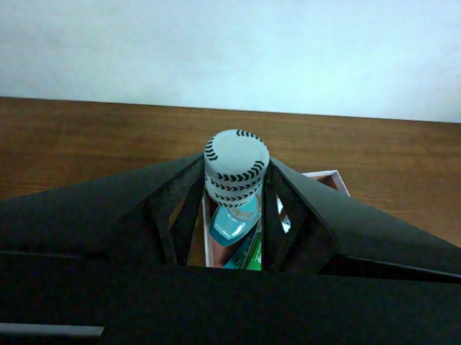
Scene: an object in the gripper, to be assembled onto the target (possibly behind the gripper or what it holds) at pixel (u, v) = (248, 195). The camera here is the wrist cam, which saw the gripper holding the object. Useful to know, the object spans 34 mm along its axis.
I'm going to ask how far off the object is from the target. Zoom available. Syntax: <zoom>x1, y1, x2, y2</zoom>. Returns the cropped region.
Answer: <zoom>160, 130, 290, 260</zoom>
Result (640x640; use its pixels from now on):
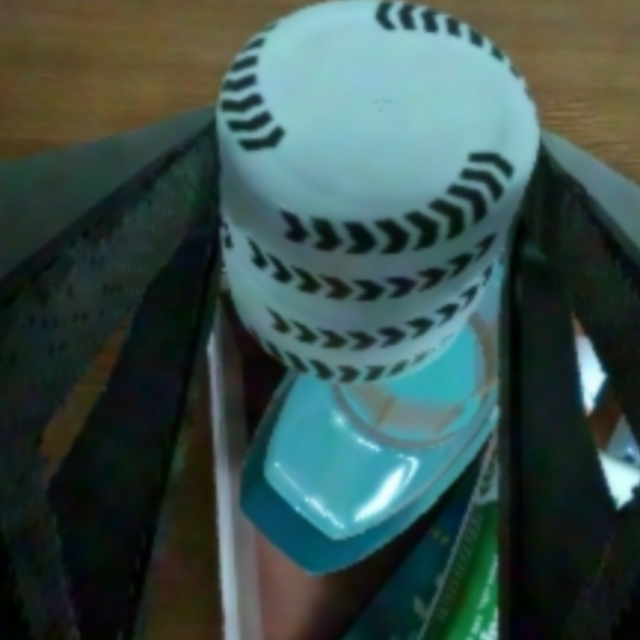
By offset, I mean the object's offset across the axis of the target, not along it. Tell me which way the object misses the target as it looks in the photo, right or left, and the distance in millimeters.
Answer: Left, 13 millimeters
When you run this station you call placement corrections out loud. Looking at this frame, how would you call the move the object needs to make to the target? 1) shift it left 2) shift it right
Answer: 2
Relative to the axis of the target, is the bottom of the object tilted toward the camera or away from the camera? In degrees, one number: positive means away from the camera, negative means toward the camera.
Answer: -9
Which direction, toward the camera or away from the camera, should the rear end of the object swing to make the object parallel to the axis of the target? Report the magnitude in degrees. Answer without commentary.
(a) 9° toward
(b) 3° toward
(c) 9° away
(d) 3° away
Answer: a
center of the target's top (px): [433, 322]
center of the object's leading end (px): [352, 269]
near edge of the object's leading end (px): [309, 379]
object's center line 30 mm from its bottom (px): [376, 126]
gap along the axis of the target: 11 mm
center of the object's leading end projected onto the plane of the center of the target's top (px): [348, 294]
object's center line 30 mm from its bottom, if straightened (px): [368, 164]
